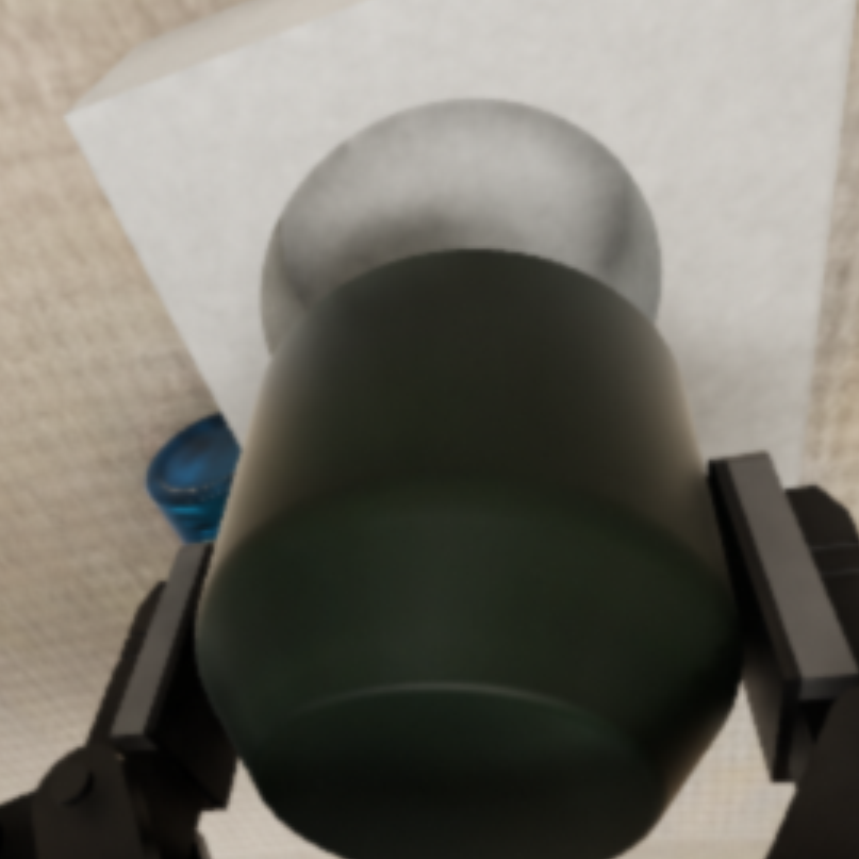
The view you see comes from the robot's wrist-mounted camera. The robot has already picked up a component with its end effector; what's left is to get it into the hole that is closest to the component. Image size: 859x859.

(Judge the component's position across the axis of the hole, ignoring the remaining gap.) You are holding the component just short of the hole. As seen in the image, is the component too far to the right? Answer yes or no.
No
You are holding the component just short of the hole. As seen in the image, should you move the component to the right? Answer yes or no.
Yes
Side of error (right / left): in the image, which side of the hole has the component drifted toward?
Left
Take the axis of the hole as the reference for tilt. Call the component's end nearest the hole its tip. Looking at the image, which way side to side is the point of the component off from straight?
Right
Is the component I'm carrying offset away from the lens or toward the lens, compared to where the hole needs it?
It's offset away from the lens.
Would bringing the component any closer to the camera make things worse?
No
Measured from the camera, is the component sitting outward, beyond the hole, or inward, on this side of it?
Outward
